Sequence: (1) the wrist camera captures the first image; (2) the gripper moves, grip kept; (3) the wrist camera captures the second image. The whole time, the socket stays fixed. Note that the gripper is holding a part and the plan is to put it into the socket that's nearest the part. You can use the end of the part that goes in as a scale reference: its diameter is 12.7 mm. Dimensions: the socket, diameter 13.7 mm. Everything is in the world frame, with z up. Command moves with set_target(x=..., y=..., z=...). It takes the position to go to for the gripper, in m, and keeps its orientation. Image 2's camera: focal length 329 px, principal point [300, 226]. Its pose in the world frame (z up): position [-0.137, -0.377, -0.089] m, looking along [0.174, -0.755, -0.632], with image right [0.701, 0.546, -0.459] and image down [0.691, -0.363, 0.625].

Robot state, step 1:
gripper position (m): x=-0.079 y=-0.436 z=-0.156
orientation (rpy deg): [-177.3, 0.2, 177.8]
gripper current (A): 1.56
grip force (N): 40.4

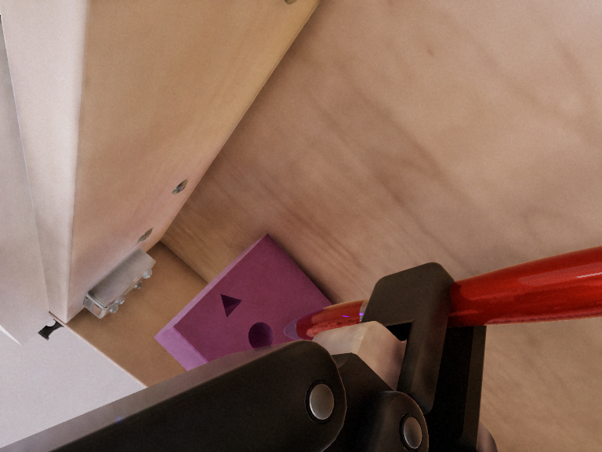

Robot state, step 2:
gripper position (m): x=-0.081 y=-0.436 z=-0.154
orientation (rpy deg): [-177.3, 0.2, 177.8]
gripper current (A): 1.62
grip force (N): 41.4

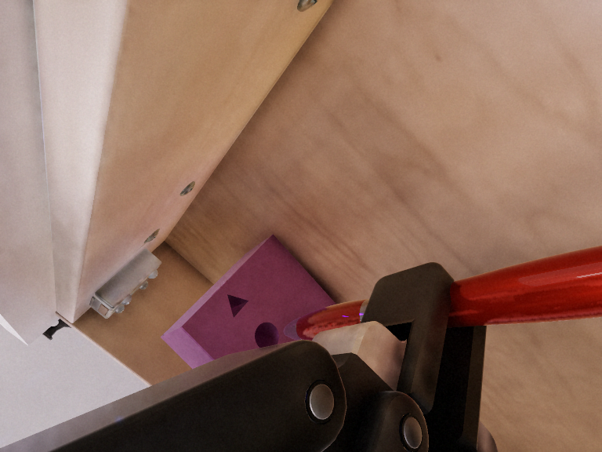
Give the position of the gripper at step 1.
x=-0.079 y=-0.436 z=-0.156
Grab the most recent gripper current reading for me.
1.62 A
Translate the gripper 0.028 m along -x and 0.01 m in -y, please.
set_target(x=-0.109, y=-0.446, z=-0.154)
